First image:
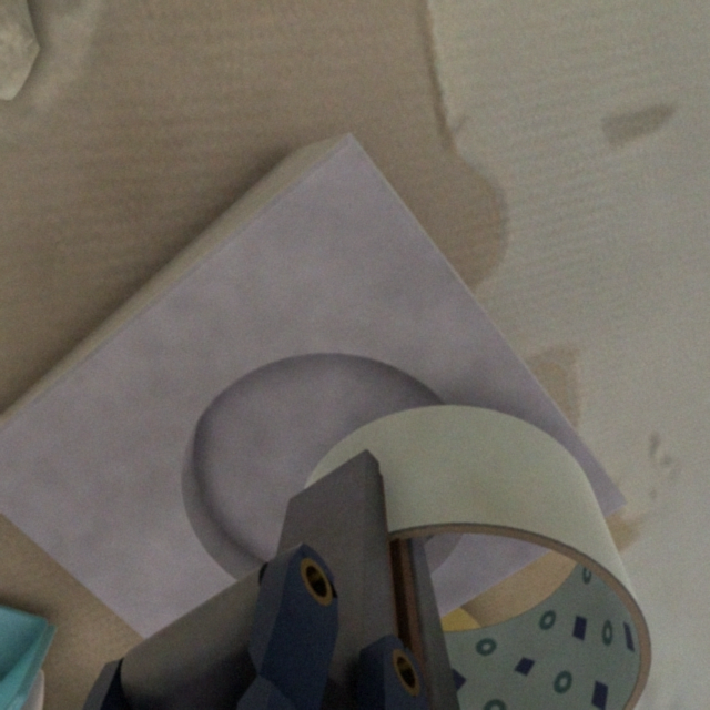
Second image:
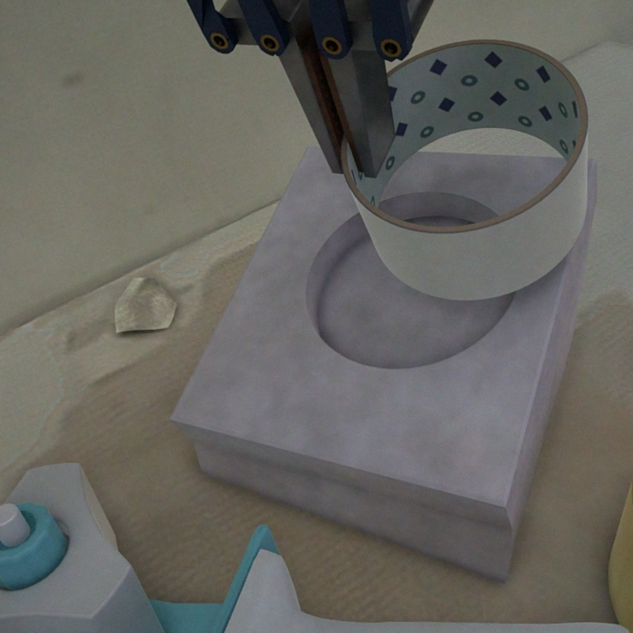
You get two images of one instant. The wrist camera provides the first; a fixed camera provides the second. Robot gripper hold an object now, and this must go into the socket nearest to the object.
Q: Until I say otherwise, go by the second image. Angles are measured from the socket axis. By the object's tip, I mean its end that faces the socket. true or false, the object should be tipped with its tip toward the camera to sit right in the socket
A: true
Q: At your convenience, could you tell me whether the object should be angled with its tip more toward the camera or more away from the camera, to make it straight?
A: Toward
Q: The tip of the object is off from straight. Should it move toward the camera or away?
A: toward
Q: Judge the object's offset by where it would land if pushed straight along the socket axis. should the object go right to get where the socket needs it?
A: no
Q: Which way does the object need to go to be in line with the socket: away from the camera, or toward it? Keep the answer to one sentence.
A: It needs to go toward the camera.
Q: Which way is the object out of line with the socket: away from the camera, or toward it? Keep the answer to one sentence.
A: It is out of line away from the camera.
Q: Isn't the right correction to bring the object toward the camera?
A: Yes
